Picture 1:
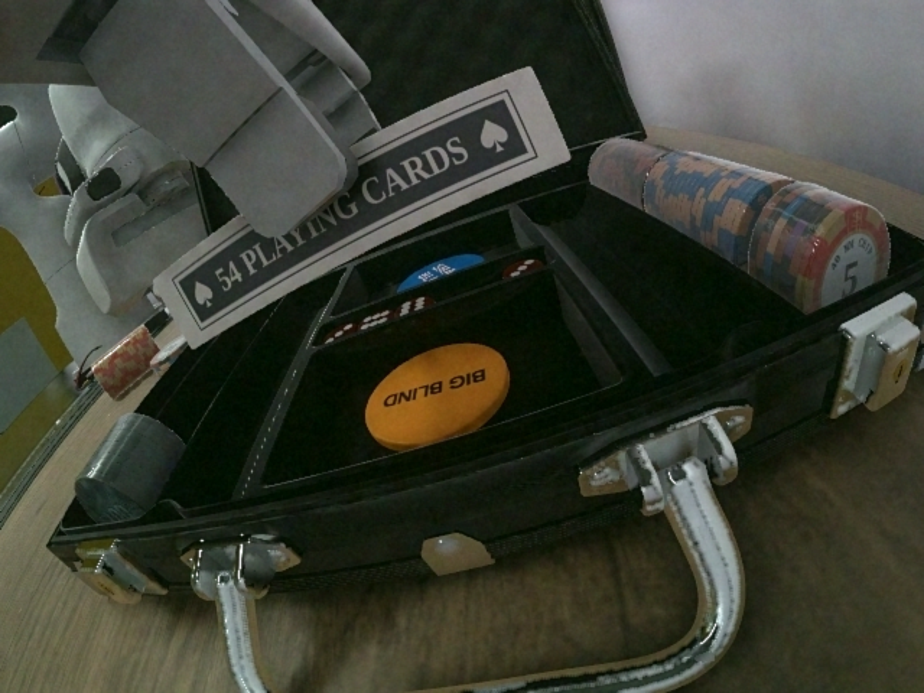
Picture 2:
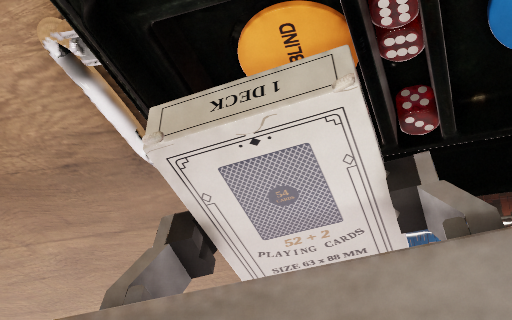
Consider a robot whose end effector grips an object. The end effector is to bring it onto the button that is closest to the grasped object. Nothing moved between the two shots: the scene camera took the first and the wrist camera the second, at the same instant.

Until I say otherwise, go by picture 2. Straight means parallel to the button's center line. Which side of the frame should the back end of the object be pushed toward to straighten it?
Left
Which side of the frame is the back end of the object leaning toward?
Right
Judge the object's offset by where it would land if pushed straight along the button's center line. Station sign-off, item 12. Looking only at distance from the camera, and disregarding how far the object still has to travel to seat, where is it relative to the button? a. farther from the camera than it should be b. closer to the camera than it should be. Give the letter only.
a
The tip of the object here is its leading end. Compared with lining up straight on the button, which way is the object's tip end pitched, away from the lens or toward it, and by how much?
Away from the lens, 7°
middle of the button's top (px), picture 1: [432, 387]
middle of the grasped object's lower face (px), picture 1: [379, 234]
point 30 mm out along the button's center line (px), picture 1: [394, 307]
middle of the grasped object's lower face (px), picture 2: [290, 171]
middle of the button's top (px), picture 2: [298, 56]
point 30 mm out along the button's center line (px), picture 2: [296, 112]
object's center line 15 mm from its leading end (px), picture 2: [293, 204]
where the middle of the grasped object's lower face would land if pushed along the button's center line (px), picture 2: [293, 68]
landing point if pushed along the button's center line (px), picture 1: [449, 388]
